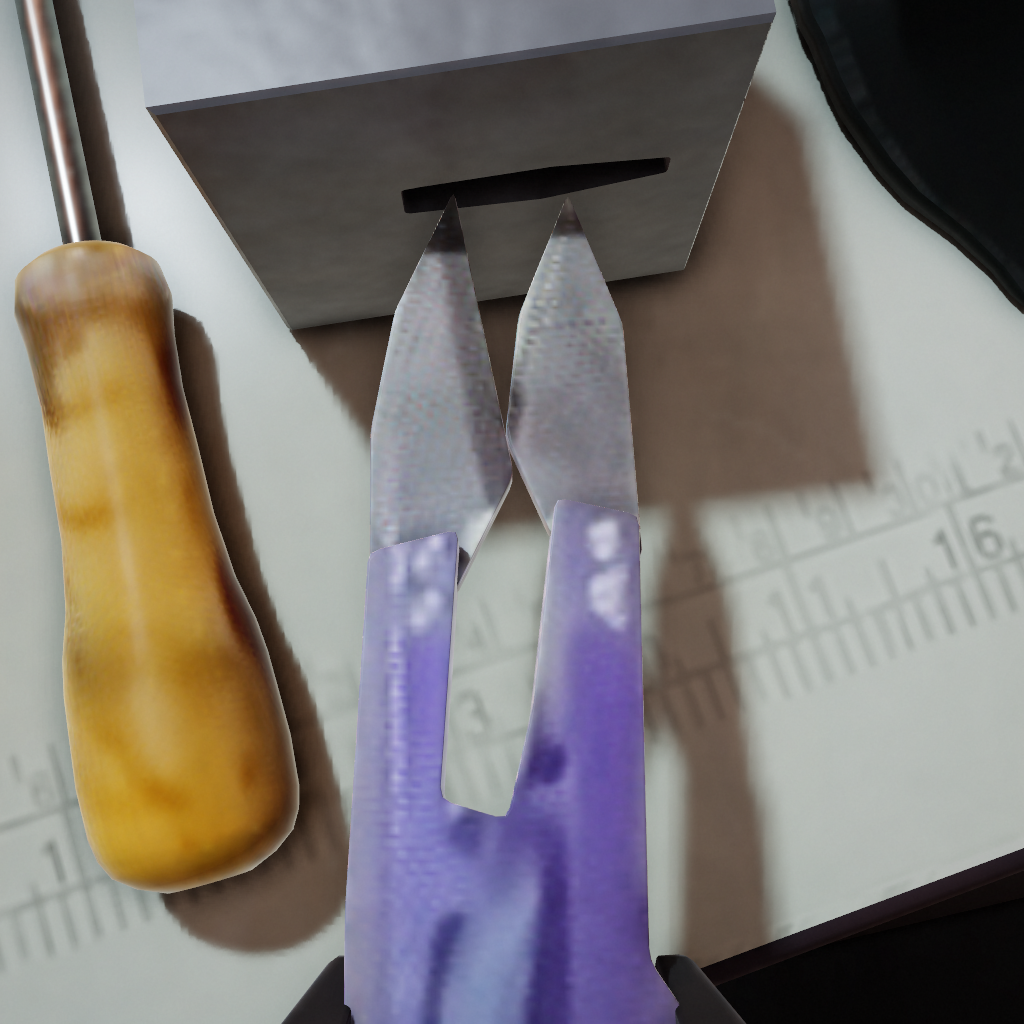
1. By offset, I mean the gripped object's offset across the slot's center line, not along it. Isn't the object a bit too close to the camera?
Yes

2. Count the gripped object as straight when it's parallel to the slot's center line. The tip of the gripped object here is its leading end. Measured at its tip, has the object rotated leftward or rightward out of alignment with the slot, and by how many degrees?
Rightward, 9°

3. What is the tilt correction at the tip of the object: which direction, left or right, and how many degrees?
Left, 9°

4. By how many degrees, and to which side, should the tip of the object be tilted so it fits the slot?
9° to the left

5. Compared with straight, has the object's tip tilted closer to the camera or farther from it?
Farther from the camera.

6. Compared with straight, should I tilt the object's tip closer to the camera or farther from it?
Closer to the camera.

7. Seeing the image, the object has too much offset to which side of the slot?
The left
